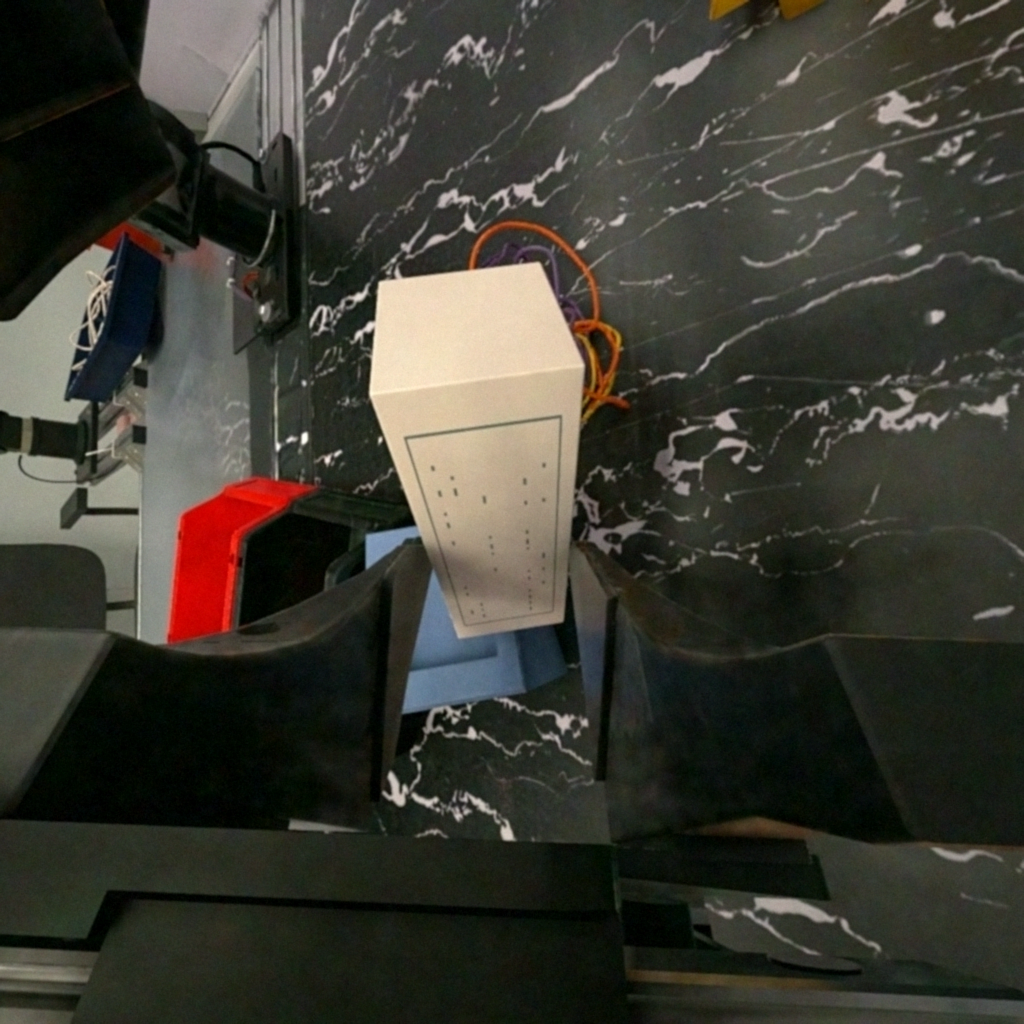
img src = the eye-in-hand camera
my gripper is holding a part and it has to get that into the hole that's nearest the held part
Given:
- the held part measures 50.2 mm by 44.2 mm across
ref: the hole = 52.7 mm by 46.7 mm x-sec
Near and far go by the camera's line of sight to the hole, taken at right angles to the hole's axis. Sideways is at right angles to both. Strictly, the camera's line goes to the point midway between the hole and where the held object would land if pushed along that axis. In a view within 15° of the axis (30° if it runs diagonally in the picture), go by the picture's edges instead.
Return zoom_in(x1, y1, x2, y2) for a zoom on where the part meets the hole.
zoom_in(130, 240, 700, 810)
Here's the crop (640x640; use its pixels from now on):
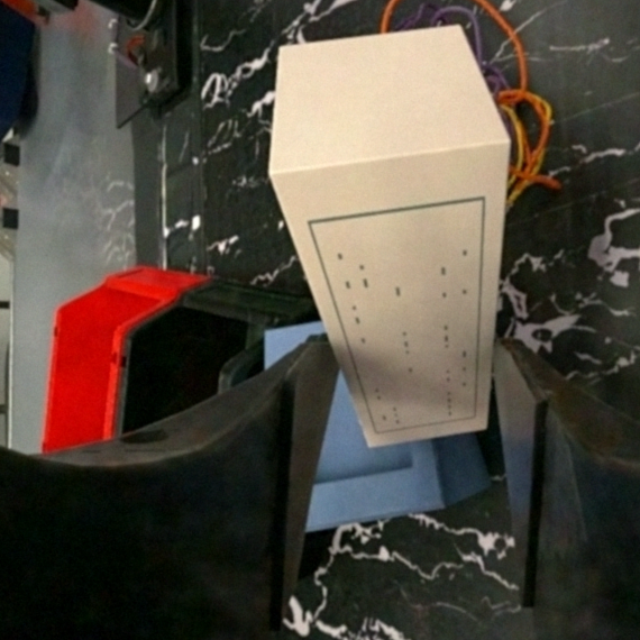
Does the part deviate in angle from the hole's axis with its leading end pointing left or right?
left
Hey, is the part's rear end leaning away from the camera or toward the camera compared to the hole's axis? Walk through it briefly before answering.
Leading end at [418, 380]
50 mm back along its center line: [408, 301]
If it were straight, that would be at [403, 328]
The difference has a component of 22.5 px away from the camera
At about 2.84 px/mm, that's 22.5 / 2.84 = 7.9 mm
Its rear end leans asin(7.9 / 50) = 9° that way, so its leading end points toward the camera
So: away
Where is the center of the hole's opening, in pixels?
[349, 413]
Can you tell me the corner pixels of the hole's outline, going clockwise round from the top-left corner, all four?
[293, 364], [396, 346], [413, 467], [297, 488]
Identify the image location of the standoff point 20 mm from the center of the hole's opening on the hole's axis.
[338, 399]
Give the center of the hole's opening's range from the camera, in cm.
21.9 cm
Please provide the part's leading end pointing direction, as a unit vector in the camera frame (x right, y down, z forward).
[0.05, 0.62, 0.78]
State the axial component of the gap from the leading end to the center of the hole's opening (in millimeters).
14.1
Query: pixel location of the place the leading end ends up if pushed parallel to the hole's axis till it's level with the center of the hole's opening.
[422, 390]
